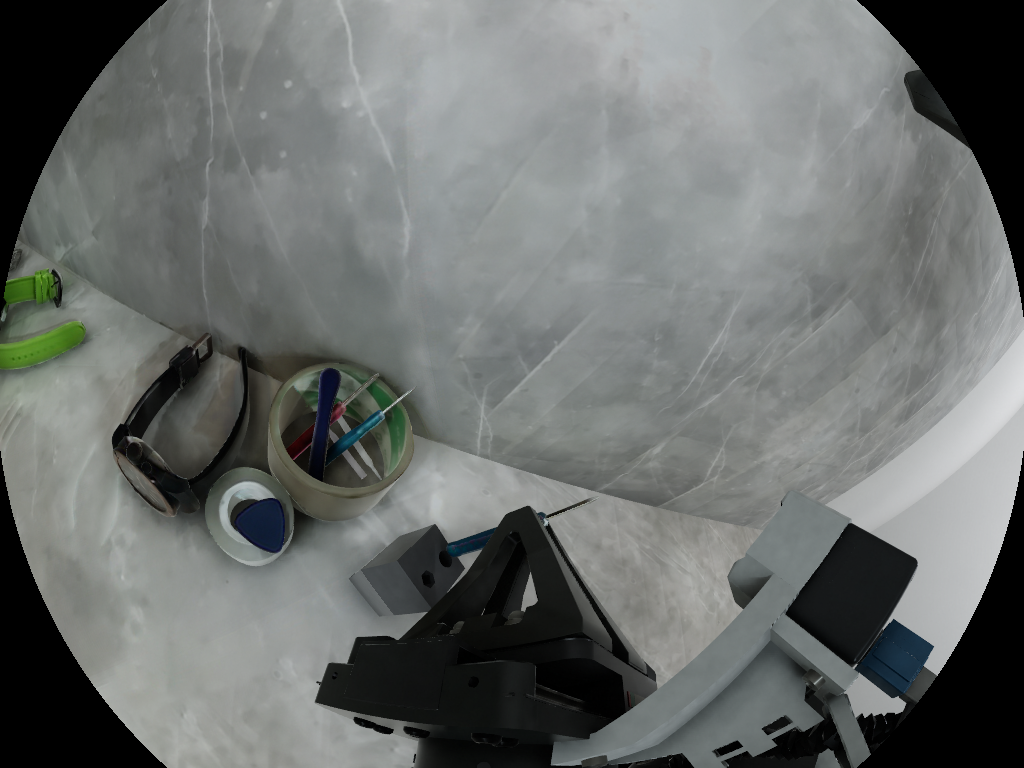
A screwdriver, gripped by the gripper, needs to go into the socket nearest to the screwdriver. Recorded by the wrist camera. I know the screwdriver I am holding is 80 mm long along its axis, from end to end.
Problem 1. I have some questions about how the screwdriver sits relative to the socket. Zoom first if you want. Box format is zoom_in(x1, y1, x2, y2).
zoom_in(420, 520, 520, 620)
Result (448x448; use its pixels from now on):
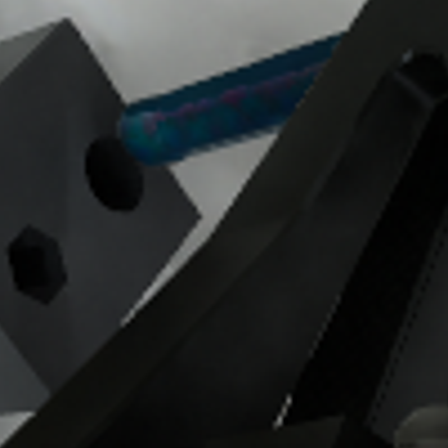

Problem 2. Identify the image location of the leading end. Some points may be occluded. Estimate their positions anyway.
(131, 137)

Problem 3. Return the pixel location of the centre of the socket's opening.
(114, 175)

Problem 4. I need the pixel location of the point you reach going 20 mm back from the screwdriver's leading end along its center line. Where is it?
(273, 93)

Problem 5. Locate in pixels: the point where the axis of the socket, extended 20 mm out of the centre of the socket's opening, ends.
(252, 136)

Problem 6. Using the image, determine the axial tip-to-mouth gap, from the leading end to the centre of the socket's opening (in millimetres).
1.1 mm

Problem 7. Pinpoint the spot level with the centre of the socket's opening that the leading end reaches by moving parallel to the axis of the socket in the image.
(124, 139)

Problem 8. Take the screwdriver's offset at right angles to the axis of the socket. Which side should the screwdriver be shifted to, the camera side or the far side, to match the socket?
The camera side, 3.4 mm.

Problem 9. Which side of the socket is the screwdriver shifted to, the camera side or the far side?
The far side, 3.4 mm.

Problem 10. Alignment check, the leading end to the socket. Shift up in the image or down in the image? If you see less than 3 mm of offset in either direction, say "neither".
Down

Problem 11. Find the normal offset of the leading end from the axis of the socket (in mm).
5.0 mm
